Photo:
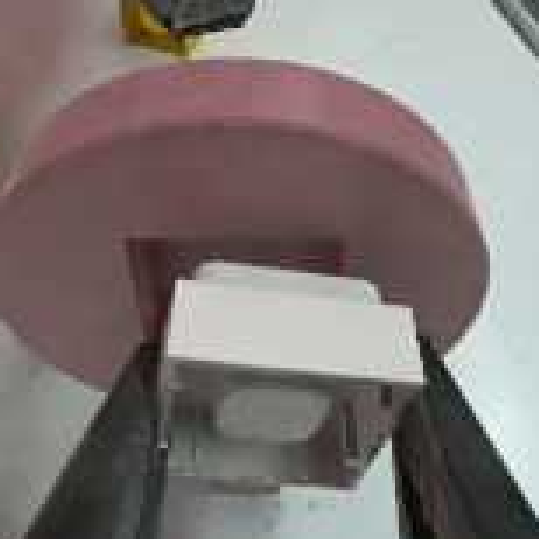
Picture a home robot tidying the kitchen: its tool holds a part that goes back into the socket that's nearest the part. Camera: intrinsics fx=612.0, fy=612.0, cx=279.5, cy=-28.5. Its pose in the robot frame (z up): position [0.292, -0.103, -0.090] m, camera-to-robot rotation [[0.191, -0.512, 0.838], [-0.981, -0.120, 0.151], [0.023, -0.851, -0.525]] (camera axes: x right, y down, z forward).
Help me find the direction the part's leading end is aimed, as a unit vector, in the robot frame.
[0.98, 0.20, -0.01]

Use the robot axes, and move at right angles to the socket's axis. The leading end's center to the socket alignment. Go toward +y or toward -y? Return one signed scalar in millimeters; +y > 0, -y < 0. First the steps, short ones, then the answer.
Move to the right ≈ -5.5 mm, along [0.19, -0.98, -0.02]
Move away from the viewer ≈ 4.6 mm, along [0.00, 0.02, -1.00]
y: -5.5 × -0.98 + 4.6 × 0.02 = 5.5 mm
Answer: 5.5

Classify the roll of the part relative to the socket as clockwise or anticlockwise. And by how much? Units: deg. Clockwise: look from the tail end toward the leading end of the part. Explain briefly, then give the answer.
Across its leading end, its midline runs from [182, 311] to [358, 332]
Matched to the socket, that would run from [181, 322] to [361, 321]
So it's rolled about 12° clockwise
Answer: 12° clockwise

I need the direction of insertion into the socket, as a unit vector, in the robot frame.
[0.98, 0.19, 0.00]

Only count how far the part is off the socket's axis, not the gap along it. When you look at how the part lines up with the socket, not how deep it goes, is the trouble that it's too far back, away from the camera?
No

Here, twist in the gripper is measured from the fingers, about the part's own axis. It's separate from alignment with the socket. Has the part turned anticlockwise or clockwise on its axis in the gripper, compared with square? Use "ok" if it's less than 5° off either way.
clockwise

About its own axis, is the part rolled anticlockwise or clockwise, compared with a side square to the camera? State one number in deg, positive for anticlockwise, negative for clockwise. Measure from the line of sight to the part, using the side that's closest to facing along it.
-12
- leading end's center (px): [271, 322]
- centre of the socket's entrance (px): [237, 301]
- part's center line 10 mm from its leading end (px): [271, 395]
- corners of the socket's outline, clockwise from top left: [123, 237], [344, 238], [332, 354], [146, 353]
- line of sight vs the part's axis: 61°
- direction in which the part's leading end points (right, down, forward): [-0.01, -0.52, 0.86]
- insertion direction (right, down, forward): [0.00, -0.53, 0.85]
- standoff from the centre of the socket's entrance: 5.7 mm
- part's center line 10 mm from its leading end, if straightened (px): [271, 396]
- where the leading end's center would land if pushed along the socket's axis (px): [272, 285]
